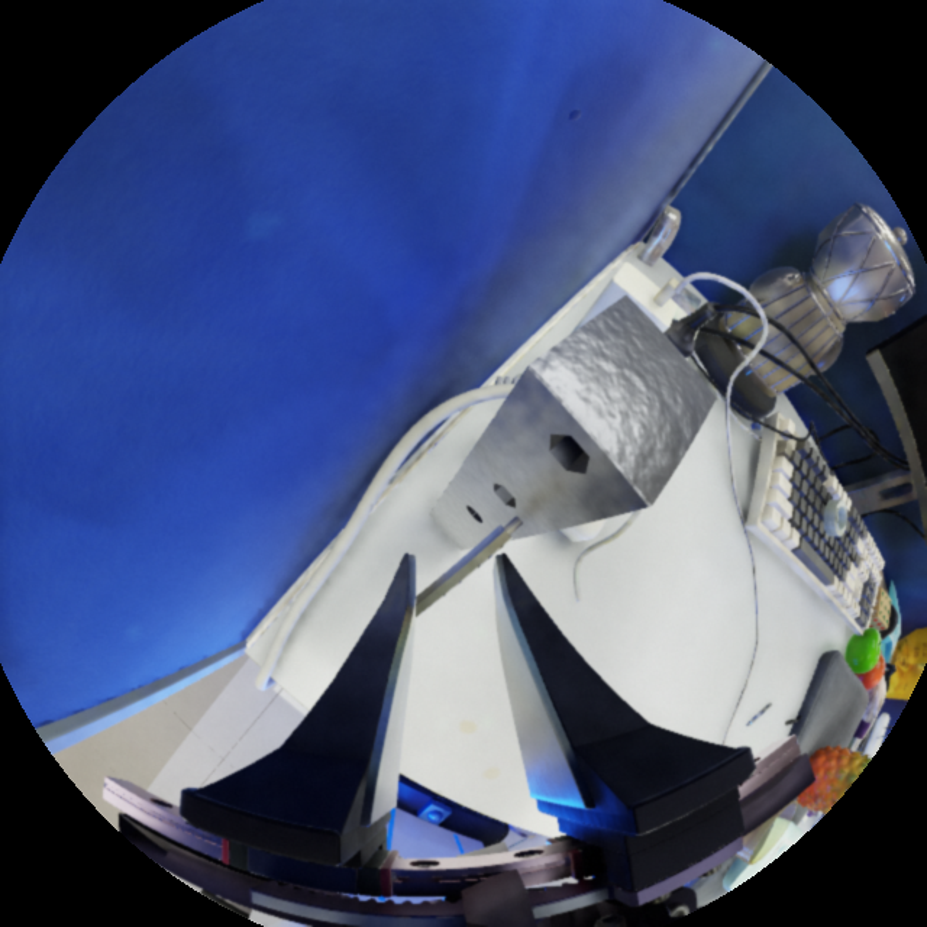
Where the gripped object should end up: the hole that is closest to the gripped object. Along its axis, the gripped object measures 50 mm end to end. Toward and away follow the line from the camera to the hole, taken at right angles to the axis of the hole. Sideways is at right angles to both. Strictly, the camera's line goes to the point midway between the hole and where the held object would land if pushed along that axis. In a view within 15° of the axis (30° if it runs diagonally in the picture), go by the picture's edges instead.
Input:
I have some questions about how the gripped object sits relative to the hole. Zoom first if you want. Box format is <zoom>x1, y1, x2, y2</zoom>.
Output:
<zoom>430, 460, 580, 610</zoom>
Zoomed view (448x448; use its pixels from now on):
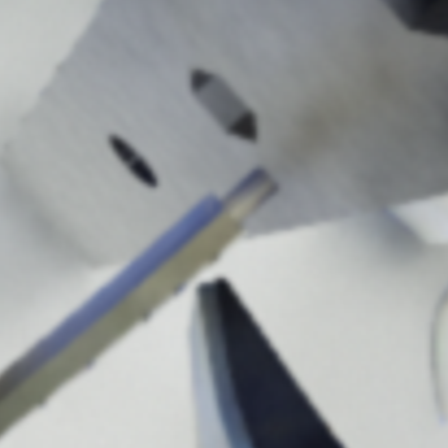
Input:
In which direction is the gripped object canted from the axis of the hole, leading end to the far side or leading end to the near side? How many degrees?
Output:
Near side, 18°
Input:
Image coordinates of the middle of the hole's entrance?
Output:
(222, 105)
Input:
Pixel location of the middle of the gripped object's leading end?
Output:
(269, 176)
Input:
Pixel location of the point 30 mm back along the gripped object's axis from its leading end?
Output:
(30, 383)
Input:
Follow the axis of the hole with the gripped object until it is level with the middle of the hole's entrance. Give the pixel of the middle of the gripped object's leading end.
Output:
(277, 168)
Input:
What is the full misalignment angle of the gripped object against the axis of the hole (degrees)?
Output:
18°
